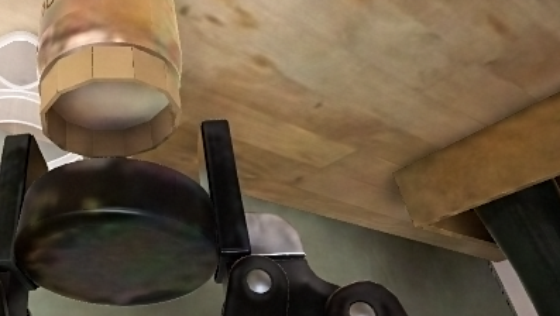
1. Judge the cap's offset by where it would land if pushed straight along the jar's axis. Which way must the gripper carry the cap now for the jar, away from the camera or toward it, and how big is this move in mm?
Away from the camera, 3.8 mm.

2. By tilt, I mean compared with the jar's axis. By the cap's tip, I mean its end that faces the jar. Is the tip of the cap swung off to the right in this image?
Yes.

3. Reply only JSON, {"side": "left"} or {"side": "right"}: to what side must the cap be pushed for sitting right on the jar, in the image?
{"side": "left"}

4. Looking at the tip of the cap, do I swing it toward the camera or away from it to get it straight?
Toward
